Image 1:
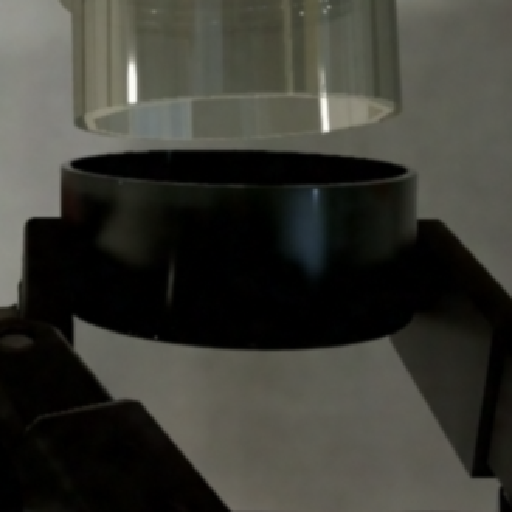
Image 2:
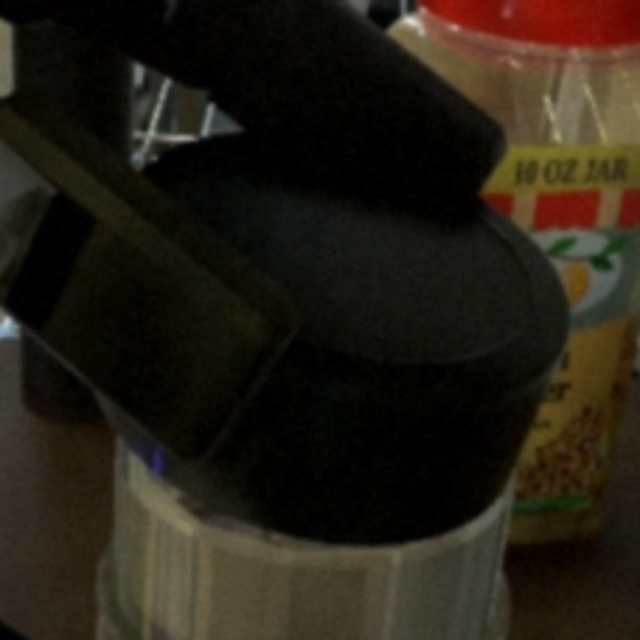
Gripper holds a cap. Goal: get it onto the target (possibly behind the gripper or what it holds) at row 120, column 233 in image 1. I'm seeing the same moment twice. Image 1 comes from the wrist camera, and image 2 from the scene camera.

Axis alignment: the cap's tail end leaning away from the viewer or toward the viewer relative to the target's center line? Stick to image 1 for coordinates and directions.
away
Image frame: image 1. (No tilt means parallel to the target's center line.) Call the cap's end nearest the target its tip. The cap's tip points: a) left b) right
b
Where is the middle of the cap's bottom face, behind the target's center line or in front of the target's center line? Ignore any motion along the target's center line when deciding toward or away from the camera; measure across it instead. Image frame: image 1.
in front
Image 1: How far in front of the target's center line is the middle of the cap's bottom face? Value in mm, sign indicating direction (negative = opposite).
1.9
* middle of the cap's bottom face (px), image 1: (233, 165)
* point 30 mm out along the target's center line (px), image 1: (241, 311)
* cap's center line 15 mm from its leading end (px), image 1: (232, 259)
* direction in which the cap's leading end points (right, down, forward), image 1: [0.00, -1.00, -0.08]
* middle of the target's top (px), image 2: (317, 448)
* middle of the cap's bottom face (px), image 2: (307, 396)
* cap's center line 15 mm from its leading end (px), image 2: (338, 298)
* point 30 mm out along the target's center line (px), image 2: (337, 230)
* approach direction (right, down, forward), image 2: [-0.09, 0.85, 0.53]
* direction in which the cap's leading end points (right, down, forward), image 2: [-0.27, 0.76, 0.60]
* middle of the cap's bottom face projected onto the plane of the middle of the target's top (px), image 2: (303, 445)
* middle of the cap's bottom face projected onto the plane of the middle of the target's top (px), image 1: (231, 118)
